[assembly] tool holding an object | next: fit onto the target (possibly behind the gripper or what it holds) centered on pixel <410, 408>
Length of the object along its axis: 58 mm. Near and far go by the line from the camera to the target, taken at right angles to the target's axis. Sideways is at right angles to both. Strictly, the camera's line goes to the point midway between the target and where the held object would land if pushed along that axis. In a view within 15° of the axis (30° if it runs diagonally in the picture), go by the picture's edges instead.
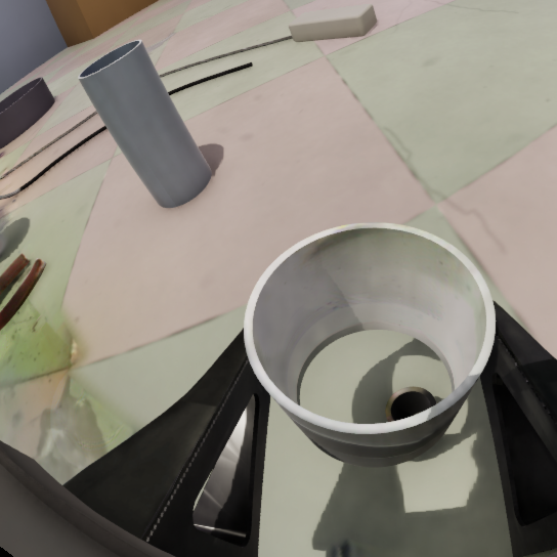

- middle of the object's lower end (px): (375, 392)
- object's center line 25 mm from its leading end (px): (373, 367)
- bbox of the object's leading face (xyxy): [294, 325, 457, 467]
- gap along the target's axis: 0.013 m
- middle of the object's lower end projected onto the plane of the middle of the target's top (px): (383, 401)
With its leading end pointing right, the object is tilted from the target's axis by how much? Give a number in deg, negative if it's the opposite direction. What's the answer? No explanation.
-10
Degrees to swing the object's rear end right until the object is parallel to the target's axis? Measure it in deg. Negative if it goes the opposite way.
-10
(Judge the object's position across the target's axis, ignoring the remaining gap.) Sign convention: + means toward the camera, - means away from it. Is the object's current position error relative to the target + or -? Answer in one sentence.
The error is -.
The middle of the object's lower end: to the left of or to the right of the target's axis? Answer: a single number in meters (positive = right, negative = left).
-0.006
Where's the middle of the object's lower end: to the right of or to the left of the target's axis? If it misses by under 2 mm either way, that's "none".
left
